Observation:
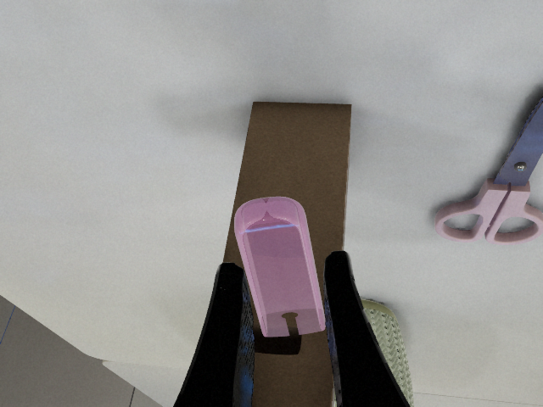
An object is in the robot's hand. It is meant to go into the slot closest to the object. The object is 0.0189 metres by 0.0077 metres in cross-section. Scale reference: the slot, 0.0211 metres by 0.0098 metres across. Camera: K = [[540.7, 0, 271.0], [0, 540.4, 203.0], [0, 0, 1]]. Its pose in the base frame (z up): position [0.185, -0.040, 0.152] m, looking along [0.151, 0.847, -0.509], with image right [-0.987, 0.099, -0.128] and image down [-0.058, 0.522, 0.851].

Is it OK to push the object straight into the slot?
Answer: Not yet. Twist the object 12° clockwise, as seen from its back end. Move the object 8.5 mm left and 2.8 mm to the far side. Then push it straight in.

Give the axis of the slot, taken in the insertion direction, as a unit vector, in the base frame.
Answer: [0.00, 1.00, 0.00]

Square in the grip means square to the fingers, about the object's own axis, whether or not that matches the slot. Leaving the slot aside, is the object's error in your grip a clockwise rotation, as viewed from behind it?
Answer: No

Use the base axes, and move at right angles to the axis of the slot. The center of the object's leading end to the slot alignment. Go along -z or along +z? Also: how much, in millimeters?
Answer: +z, 0.5 mm

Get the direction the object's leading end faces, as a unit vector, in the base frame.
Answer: [0.00, 1.00, -0.02]

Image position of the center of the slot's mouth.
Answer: (268, 338)

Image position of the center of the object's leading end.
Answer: (293, 322)

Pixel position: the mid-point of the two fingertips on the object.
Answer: (284, 281)

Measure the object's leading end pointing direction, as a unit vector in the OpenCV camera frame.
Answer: [0.10, 0.50, 0.86]

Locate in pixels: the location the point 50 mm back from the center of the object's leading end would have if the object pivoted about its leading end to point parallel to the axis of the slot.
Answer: (278, 244)

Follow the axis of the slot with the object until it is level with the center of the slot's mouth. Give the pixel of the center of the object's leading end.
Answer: (296, 339)

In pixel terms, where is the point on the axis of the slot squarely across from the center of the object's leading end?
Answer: (263, 321)

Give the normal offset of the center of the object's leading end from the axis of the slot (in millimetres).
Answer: 8.9 mm
